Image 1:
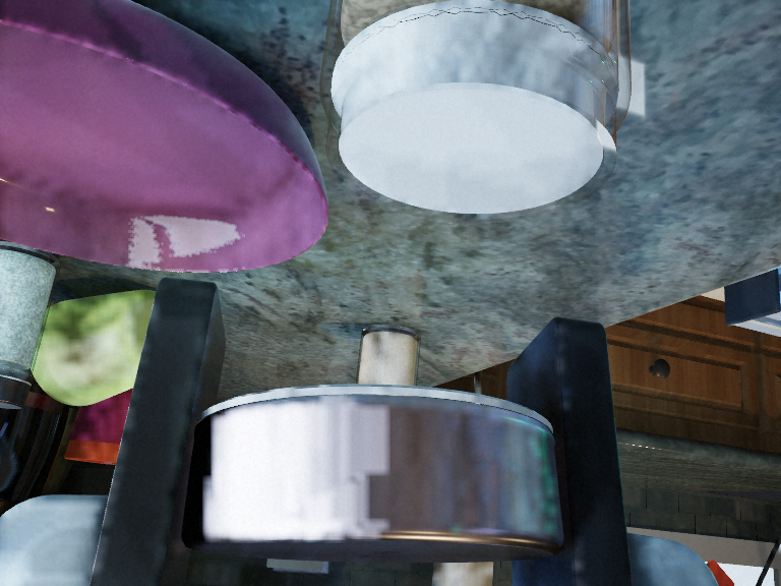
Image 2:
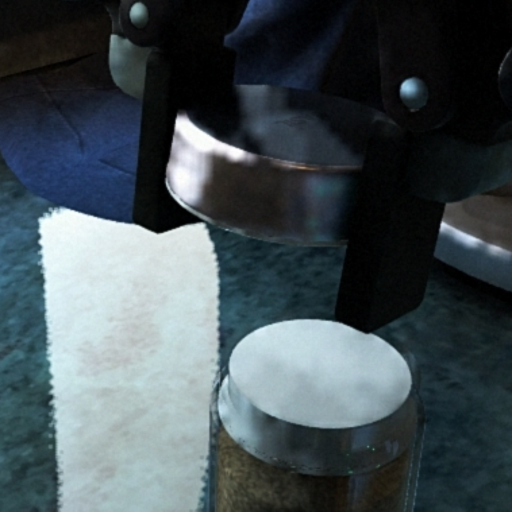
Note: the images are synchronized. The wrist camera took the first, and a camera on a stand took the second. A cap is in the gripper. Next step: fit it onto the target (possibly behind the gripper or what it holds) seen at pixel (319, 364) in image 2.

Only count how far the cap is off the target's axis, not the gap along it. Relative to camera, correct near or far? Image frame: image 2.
Near

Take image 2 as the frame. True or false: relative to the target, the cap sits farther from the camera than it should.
True

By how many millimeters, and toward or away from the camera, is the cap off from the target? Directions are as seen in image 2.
1.9 mm away from the camera.

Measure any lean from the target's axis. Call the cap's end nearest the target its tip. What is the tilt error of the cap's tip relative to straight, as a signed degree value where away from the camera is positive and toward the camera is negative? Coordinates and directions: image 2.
-3°

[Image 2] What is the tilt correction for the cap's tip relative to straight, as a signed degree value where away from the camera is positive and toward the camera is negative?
+3°

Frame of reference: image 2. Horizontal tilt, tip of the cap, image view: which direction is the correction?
Right

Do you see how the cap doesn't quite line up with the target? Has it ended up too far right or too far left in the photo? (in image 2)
It's ended up too far left.

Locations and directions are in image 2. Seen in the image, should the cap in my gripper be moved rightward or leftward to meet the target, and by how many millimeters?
Rightward, 9.2 mm

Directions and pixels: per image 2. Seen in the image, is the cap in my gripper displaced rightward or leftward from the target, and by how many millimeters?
Leftward, 9.2 mm
